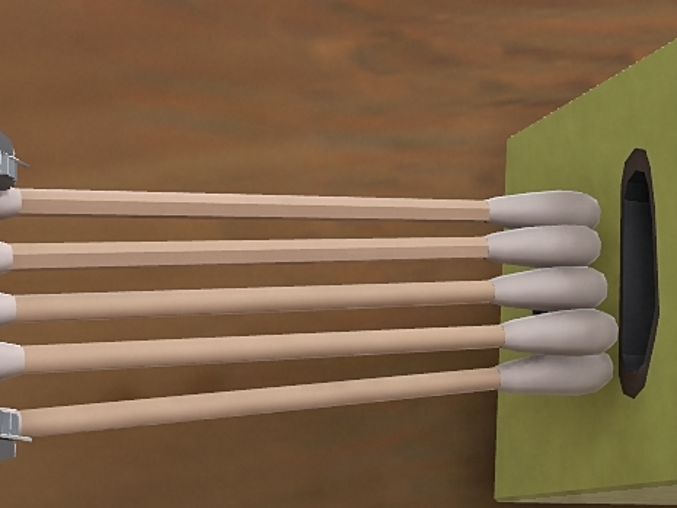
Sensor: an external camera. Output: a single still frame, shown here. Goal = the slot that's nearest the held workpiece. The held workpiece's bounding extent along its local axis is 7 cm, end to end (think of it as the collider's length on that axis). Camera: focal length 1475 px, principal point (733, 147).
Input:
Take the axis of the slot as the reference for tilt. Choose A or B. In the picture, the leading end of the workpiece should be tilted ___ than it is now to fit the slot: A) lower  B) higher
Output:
A
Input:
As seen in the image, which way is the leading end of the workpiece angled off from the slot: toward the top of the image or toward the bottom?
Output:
top
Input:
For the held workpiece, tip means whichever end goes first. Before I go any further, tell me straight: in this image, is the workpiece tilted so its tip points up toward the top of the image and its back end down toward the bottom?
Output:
Yes
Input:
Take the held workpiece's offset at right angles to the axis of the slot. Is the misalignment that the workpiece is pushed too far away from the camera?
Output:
Yes
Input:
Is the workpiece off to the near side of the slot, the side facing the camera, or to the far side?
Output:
far
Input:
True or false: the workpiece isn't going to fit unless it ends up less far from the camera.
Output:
True
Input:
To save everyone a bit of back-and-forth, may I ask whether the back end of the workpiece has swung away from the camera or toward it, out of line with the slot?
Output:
Toward
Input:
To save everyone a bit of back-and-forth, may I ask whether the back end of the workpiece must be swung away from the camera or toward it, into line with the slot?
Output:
Away
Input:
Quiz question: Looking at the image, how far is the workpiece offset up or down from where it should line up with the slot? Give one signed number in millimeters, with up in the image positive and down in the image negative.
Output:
-2.2 mm
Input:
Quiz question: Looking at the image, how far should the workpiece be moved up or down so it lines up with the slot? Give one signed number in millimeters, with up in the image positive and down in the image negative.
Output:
+2.2 mm
